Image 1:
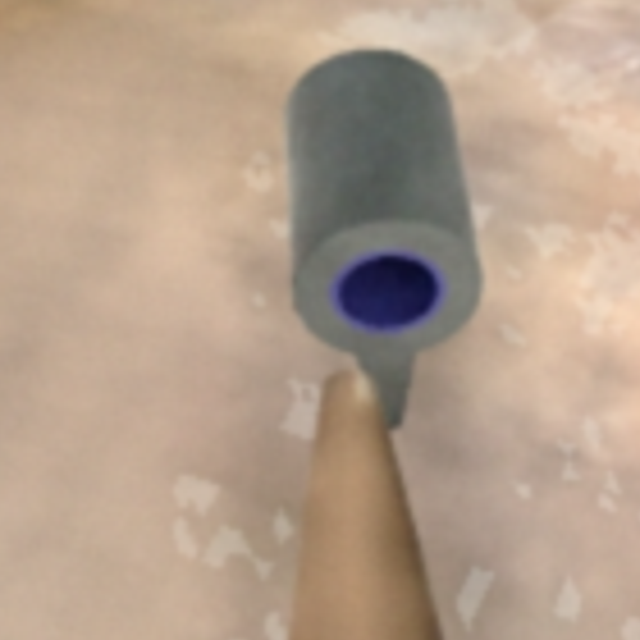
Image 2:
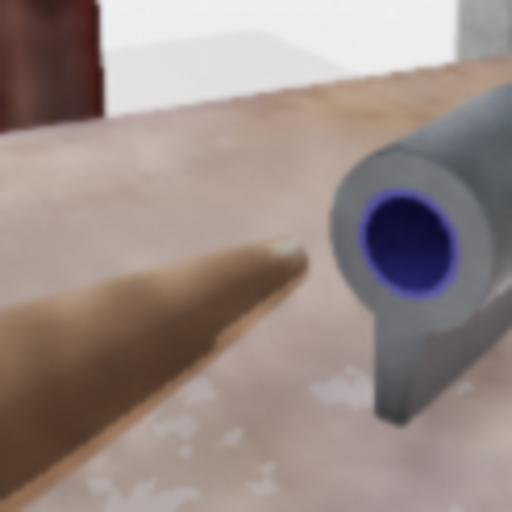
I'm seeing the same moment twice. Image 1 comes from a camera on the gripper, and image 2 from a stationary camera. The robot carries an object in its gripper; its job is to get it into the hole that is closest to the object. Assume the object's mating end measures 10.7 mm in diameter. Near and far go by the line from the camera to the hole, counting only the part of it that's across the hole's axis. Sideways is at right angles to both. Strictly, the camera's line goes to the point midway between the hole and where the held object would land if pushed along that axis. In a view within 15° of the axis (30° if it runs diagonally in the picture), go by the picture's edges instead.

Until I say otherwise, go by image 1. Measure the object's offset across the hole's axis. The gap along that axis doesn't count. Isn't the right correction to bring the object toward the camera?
No

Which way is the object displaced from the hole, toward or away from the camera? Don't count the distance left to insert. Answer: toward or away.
toward

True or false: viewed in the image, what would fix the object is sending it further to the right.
True

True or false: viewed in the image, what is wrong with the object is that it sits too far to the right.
False

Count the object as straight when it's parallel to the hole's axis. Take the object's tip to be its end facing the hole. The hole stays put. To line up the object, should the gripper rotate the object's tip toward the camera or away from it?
Rotate the tip 2° toward the camera.

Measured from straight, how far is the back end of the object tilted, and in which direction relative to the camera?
2°, toward the camera

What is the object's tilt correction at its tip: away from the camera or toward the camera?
The tip needs 2° toward the camera.
